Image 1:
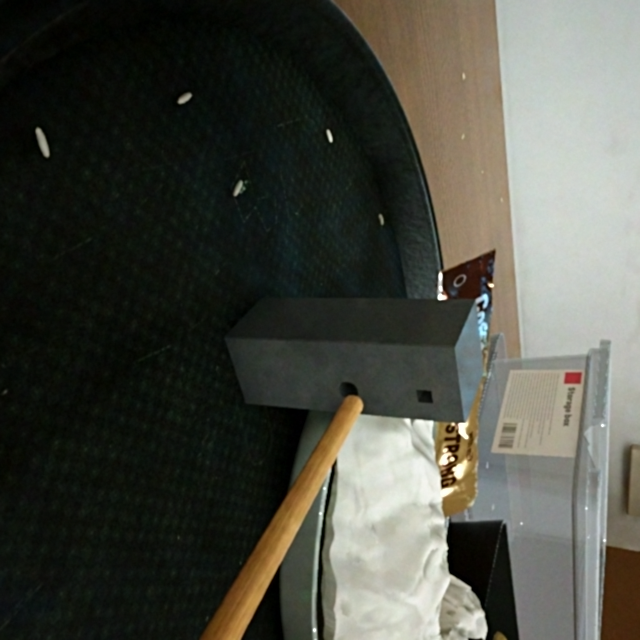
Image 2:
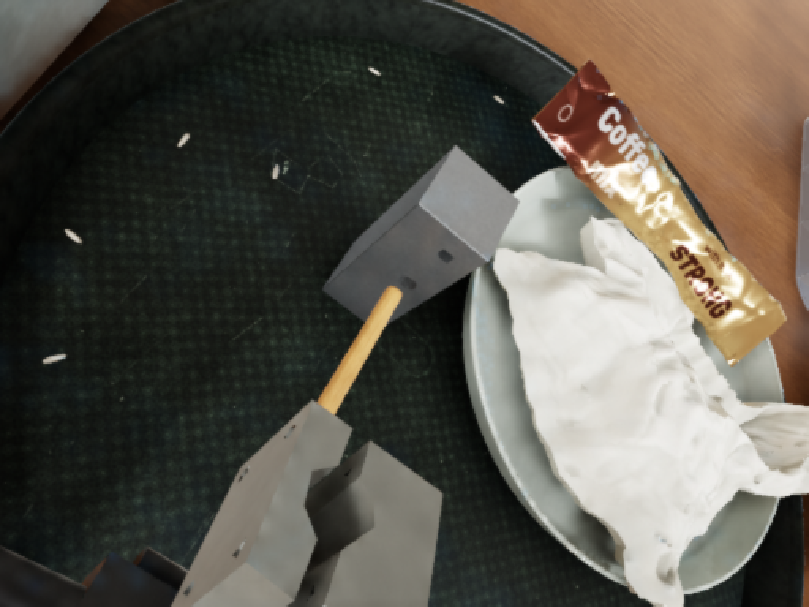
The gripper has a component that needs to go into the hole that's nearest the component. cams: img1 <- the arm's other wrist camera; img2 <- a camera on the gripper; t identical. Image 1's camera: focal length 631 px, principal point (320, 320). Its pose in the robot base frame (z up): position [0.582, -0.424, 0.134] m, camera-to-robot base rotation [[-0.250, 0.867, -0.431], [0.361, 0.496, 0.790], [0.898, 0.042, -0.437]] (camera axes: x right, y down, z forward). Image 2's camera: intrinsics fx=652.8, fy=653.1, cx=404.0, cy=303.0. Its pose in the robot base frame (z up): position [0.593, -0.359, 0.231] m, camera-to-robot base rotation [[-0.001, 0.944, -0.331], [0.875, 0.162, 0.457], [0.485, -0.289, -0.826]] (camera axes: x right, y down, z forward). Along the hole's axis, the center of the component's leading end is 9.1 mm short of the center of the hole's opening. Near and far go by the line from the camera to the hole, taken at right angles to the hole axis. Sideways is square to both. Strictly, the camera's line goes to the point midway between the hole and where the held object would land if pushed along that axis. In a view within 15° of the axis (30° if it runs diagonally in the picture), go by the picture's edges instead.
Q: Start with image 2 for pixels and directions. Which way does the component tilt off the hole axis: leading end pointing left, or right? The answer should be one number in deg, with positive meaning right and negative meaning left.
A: -1

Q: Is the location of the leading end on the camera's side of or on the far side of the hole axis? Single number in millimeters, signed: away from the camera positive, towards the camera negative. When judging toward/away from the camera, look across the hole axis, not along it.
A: -7.1
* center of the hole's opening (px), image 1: (348, 390)
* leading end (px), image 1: (354, 401)
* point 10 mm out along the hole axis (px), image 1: (335, 411)
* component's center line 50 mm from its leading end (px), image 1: (275, 541)
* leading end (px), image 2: (395, 290)
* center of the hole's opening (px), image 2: (407, 282)
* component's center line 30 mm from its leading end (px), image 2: (349, 368)
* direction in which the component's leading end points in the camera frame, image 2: [0.43, -0.74, 0.52]
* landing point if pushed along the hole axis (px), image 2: (408, 269)
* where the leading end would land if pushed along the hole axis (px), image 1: (366, 382)
